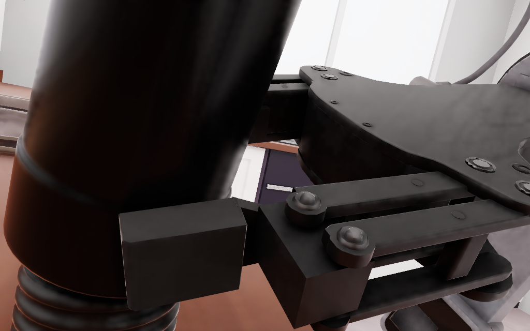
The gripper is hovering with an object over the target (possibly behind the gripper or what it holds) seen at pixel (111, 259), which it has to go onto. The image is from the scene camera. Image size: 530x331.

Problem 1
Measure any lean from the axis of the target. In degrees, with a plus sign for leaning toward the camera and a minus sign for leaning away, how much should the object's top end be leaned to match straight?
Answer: -15.3°
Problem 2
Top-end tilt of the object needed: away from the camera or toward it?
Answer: The top end needs tilting 15.3° away from the camera.
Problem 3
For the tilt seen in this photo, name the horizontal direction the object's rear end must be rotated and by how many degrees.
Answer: Left, 5.5°
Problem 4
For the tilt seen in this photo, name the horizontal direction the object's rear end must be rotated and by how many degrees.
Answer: Left, 5.5°
